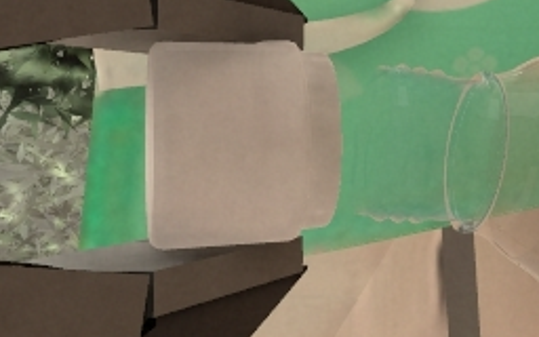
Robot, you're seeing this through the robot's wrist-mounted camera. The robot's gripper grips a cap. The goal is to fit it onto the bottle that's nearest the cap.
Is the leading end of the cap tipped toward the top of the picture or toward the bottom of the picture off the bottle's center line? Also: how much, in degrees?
9° up
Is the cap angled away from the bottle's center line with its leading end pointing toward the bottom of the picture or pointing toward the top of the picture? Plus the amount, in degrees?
9° up
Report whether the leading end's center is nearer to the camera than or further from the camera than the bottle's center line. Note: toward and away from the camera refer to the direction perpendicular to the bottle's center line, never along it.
Further
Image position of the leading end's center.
(323, 139)
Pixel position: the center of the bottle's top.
(381, 140)
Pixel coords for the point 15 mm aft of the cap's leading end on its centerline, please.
(220, 142)
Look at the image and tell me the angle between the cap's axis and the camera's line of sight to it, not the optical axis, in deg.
79
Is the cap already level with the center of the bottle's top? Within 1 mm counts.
No
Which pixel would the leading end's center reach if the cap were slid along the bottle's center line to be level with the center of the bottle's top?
(377, 144)
